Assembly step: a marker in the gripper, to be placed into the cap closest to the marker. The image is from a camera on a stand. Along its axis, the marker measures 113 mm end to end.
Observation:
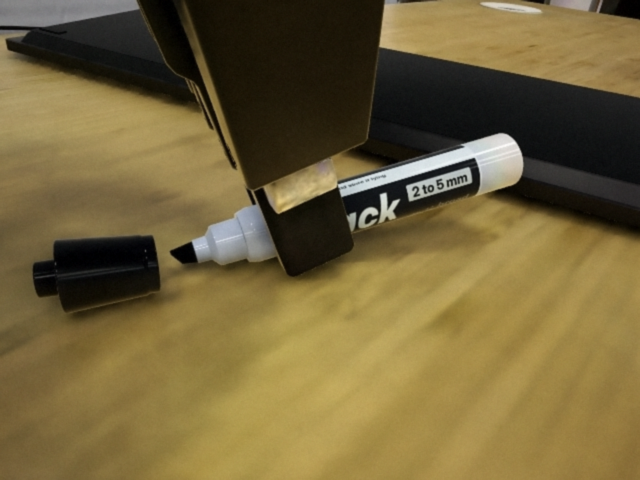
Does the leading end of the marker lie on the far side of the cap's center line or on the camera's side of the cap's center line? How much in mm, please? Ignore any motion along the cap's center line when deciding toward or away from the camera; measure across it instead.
Can't tell exactly from this view: probably between 2 mm to the camera's side and 17 mm to the far side. A closer look or another angle would help.
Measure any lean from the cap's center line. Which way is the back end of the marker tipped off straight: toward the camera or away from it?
The back end is tipped toward the camera.
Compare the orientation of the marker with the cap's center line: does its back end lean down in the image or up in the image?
up
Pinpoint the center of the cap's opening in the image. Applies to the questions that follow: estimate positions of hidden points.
(156, 263)
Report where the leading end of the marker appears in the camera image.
(171, 256)
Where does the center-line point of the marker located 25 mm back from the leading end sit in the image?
(254, 231)
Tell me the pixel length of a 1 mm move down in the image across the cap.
3.8
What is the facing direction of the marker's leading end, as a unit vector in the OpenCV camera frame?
[-0.93, 0.29, -0.24]
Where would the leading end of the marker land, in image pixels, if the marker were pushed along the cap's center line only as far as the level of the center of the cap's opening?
(153, 258)
